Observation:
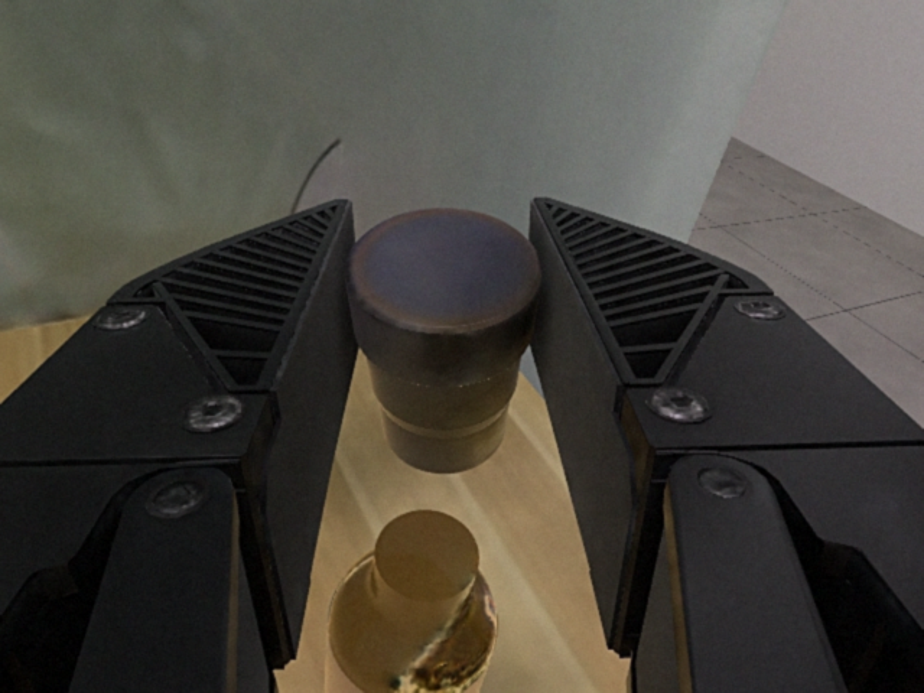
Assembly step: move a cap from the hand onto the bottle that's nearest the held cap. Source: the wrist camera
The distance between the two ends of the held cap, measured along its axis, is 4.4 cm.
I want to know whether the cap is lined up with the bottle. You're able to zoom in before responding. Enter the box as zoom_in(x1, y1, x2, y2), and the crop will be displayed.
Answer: zoom_in(120, 140, 670, 690)
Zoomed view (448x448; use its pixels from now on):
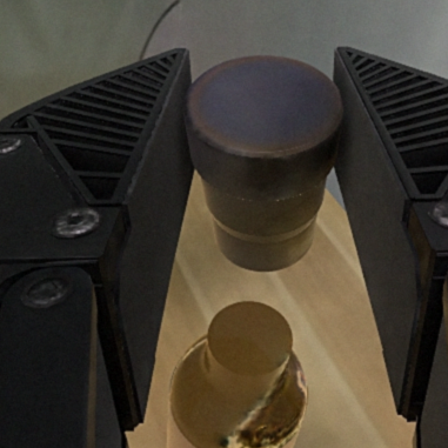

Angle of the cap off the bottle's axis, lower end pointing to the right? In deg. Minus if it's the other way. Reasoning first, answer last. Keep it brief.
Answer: Lower end at (264, 230)
30 mm back along its center line: (262, 150)
If it were straight, that would be at (281, 138)
The difference has a component of 16.0 px to the left
At about 4.38 px/mm, that's 16.0 / 4.38 = 3.7 mm
Its top leans asin(3.7 / 30) = 7° that way, so its lower end points to the right
Final answer: 7

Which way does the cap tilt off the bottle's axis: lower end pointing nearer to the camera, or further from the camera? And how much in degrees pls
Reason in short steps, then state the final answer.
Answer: If it were straight, the cap would be seen about 46° from end-on
It's seen about 36° from end-on
Its top leans 46 - 36 = 10° nearer to the camera, so its lower end points further from the camera
Final answer: further, 10 deg

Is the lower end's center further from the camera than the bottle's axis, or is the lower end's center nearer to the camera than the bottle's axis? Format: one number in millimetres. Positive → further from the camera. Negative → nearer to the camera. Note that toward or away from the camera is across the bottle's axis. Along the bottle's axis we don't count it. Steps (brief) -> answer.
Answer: Lower end at (264, 230), bottle at (250, 336)
Gap along the axis ≈ 33.3 mm
Pushed straight on, it lands at (249, 306)
Its miss has a component of 28.5 px further from the camera
Scale that way ≈ 2.84 px/mm
Offset = 28.5 / 2.84 = 10.0 mm
Final answer: 10.0
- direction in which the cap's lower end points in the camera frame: [-0.01, 0.68, 0.73]
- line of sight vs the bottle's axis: 34 deg
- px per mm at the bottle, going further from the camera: 3.0
